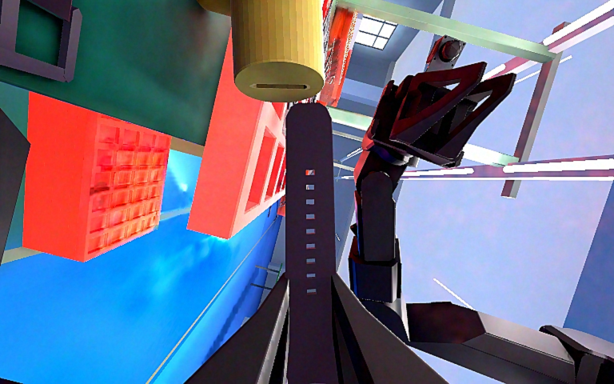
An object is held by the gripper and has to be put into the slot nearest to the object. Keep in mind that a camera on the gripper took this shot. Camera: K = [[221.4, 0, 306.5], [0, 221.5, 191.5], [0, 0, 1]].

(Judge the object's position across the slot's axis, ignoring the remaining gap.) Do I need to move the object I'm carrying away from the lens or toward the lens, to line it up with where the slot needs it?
I need to move it toward the lens.
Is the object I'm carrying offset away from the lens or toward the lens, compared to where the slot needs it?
It's offset away from the lens.
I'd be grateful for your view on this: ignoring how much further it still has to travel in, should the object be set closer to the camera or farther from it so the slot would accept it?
closer
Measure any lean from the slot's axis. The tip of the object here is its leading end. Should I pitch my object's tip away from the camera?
No.
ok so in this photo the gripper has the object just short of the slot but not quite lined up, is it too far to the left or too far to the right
too far to the right
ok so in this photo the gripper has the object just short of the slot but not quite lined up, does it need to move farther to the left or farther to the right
farther to the left
